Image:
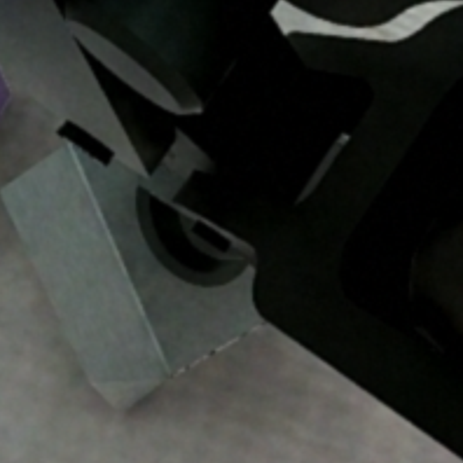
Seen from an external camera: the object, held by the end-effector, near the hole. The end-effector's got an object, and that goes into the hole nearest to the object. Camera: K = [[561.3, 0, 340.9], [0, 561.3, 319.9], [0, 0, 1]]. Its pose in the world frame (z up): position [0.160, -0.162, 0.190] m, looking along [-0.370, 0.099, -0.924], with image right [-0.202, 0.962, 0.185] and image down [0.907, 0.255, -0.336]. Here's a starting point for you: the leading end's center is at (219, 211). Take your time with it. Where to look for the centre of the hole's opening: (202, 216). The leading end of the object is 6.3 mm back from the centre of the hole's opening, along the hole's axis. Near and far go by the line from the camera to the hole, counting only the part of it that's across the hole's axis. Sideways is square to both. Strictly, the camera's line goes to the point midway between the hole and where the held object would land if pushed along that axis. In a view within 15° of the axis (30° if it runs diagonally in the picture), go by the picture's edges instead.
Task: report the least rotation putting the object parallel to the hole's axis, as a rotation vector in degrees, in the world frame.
[-1, -7, 6]
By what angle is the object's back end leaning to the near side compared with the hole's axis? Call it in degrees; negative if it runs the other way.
7
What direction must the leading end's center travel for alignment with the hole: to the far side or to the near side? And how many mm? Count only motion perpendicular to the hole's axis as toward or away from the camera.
0.0 mm
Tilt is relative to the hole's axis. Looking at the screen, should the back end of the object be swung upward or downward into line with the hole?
upward
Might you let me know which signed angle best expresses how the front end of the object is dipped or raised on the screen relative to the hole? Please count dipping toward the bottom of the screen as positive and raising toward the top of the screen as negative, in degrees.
-5°
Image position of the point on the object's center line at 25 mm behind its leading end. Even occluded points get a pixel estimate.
(293, 198)
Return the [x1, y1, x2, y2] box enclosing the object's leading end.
[175, 161, 259, 259]
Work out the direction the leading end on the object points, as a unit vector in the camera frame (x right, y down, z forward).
[-0.70, -0.04, 0.71]
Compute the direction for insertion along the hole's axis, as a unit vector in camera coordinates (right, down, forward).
[-0.75, 0.10, 0.65]
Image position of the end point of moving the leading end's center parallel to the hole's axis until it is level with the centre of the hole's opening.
(202, 217)
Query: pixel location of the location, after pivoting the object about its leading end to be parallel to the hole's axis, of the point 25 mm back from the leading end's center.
(300, 181)
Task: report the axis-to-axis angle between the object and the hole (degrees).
9°
